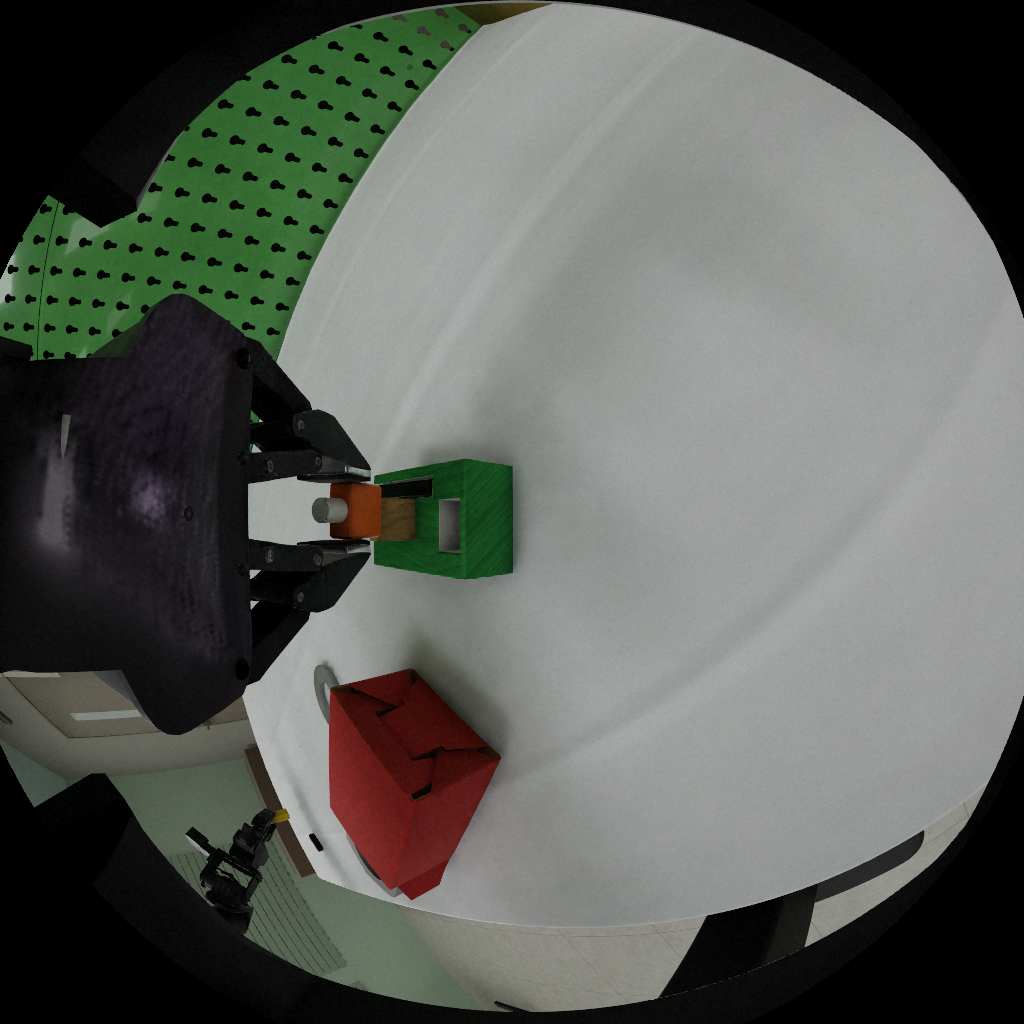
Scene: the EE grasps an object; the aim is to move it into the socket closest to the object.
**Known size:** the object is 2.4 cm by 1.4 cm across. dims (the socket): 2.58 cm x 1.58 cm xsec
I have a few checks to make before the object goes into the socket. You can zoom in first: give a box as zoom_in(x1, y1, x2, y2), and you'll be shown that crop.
zoom_in(220, 420, 470, 670)
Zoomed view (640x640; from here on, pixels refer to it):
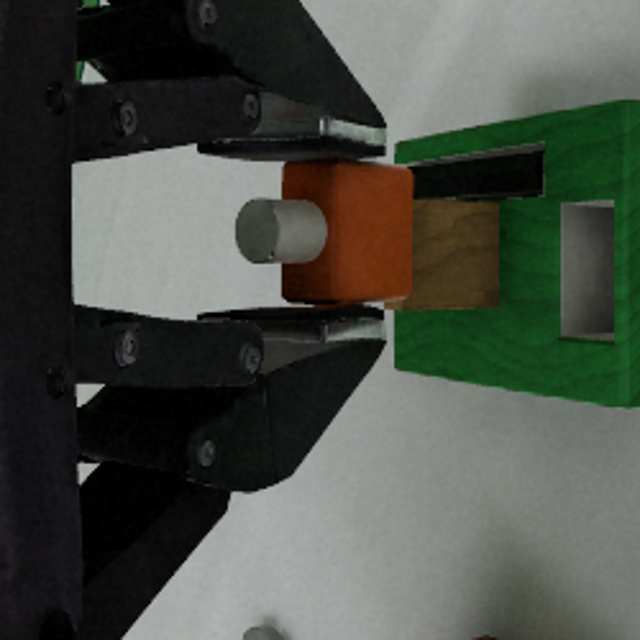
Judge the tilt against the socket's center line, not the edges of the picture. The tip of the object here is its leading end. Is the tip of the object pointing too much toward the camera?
No
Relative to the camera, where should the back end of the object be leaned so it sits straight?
Away from the camera
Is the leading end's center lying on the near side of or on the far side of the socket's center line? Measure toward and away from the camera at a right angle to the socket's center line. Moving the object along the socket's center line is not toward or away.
far side
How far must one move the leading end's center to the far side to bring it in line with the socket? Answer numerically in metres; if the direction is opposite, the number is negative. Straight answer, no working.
-0.0183
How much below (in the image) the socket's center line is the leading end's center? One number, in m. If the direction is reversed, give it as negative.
-0.0067
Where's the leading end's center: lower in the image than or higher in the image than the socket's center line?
higher
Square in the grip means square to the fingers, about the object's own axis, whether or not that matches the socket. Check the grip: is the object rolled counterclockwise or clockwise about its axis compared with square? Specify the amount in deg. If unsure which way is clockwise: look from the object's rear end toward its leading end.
1° clockwise
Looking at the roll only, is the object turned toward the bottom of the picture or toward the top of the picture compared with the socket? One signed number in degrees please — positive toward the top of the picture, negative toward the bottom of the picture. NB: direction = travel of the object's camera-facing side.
-2
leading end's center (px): (386, 232)
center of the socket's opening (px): (583, 270)
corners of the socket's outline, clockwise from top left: (556, 201), (612, 197), (612, 343), (557, 338)
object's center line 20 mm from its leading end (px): (319, 231)
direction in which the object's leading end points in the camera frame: [0.24, 0.00, 0.97]
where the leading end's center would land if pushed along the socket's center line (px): (526, 235)
